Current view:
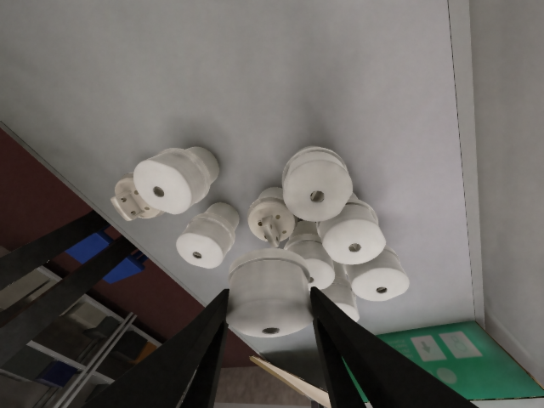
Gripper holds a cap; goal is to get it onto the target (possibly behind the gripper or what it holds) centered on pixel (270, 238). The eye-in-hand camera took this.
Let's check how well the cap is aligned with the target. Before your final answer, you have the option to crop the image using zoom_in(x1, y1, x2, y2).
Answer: zoom_in(170, 200, 330, 360)
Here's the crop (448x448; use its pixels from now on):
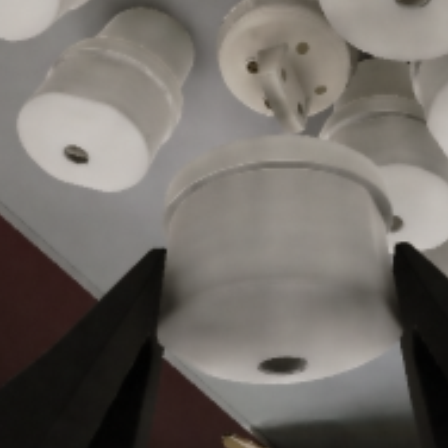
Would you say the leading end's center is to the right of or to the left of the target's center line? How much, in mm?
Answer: right, 4 mm
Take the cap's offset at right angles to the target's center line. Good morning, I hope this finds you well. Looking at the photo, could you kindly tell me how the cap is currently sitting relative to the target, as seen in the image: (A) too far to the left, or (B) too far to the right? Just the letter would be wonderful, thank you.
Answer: B
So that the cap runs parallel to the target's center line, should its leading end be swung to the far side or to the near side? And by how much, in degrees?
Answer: far side, 5°
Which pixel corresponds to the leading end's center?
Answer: (277, 204)
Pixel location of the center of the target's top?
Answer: (280, 108)
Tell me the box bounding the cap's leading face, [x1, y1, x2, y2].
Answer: [165, 133, 387, 258]
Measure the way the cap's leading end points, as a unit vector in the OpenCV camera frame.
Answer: [-0.05, -0.60, 0.80]
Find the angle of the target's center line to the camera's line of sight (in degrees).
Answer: 42°
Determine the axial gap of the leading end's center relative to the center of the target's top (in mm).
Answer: 33 mm
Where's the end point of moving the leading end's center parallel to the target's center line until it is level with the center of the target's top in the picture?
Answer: (294, 109)
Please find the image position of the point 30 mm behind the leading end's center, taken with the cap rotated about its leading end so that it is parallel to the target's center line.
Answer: (252, 348)
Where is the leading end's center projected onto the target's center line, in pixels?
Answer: (260, 202)
